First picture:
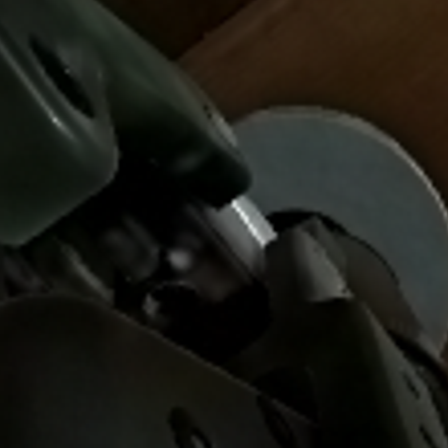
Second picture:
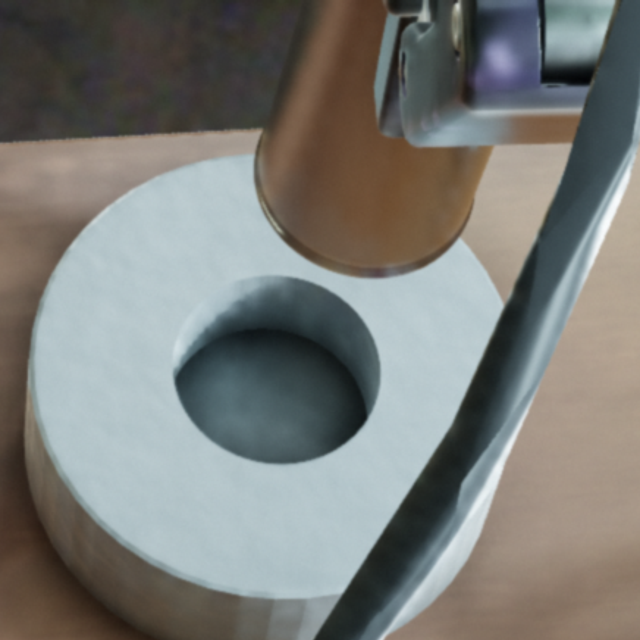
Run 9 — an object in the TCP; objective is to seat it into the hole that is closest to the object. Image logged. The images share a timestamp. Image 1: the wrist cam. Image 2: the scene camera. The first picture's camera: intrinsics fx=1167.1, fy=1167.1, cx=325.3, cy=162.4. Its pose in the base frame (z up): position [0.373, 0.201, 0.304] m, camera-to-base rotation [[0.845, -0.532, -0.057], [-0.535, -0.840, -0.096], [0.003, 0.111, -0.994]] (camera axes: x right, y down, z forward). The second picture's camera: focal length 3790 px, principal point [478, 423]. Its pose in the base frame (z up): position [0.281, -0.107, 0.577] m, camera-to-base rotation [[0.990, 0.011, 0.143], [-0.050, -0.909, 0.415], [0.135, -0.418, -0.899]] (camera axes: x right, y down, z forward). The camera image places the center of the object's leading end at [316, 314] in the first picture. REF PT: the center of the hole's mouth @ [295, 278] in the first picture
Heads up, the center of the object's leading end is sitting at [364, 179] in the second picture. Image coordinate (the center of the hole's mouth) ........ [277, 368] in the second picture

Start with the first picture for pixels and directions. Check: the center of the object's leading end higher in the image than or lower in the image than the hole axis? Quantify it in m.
0.0059 m higher
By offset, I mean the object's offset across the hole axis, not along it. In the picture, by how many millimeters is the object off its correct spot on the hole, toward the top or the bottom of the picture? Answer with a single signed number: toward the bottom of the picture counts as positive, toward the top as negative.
-5.9 mm
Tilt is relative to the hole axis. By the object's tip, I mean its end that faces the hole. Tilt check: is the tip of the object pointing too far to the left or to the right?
left
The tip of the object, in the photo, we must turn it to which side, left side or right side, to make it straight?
right
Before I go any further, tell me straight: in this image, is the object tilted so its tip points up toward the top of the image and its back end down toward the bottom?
No
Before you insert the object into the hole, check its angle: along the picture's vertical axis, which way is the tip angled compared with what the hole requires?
Down
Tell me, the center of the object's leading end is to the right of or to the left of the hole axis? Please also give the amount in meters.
0.0053 m right
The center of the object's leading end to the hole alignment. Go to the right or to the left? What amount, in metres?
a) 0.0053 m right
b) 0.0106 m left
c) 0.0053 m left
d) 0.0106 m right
c
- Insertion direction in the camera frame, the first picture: [0.00, -0.11, 0.99]
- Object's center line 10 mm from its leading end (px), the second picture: [375, 147]
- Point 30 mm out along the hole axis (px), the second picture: [294, 284]
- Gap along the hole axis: 0.0599 m
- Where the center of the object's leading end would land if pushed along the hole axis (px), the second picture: [324, 357]
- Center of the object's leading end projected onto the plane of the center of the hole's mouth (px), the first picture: [317, 254]
